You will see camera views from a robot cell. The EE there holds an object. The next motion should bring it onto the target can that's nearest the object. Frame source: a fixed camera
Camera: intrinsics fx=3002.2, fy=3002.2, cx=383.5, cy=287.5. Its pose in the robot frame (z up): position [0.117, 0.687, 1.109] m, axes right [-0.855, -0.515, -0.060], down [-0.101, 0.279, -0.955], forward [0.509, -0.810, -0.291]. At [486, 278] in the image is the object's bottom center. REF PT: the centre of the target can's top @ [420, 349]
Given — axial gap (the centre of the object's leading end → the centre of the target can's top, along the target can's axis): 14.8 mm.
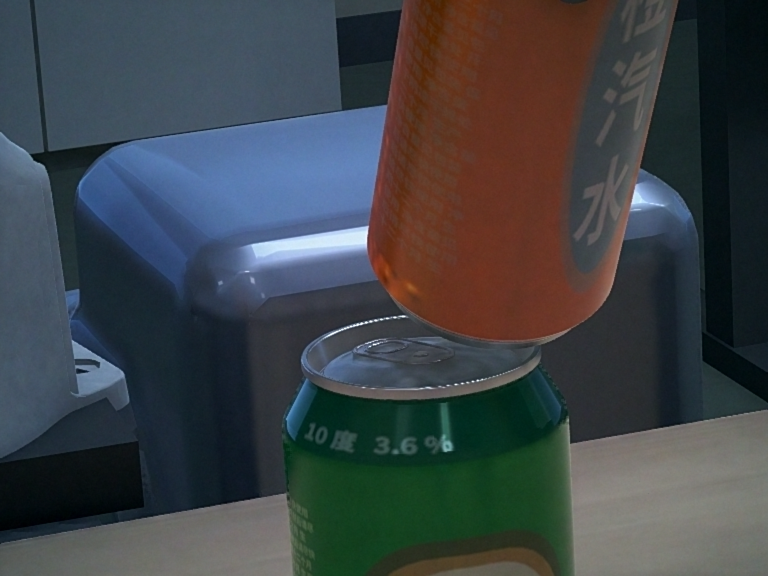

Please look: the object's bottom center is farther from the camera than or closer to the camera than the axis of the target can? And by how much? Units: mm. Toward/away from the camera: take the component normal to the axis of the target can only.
Farther, 3.9 mm
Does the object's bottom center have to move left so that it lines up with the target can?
Yes
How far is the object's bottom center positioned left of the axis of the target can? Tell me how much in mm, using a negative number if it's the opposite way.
-15.9
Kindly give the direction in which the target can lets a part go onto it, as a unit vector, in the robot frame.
[0.00, 0.00, -1.00]
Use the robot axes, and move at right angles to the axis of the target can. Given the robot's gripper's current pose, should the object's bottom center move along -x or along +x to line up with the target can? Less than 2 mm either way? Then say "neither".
+x
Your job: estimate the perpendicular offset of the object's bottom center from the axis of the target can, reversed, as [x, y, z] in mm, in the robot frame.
[11.6, 11.5, 0.0]
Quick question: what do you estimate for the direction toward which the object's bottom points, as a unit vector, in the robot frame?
[0.37, -0.27, -0.89]
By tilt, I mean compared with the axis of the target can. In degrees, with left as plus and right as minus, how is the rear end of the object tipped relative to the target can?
-10°
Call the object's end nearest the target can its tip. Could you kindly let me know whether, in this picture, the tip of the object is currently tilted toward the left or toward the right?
The tip is tilted toward the left.
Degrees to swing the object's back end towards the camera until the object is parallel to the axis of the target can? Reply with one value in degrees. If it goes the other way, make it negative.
-25
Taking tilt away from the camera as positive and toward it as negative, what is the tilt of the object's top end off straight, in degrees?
-25°
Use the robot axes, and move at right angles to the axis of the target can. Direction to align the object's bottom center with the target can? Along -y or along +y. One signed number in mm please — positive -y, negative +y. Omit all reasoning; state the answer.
-11.5
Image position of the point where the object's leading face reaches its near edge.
[482, 351]
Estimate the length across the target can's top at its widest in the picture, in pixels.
241 px
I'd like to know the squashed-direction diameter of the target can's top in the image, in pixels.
75 px
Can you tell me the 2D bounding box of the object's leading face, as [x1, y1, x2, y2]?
[379, 208, 592, 352]
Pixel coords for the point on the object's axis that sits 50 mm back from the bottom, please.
[519, 107]
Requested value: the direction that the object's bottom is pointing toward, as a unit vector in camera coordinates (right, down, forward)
[-0.12, 0.74, 0.67]
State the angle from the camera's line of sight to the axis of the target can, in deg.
72 degrees
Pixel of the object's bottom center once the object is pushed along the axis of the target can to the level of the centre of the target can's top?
[489, 340]
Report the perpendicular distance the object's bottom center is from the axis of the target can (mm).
16.3 mm
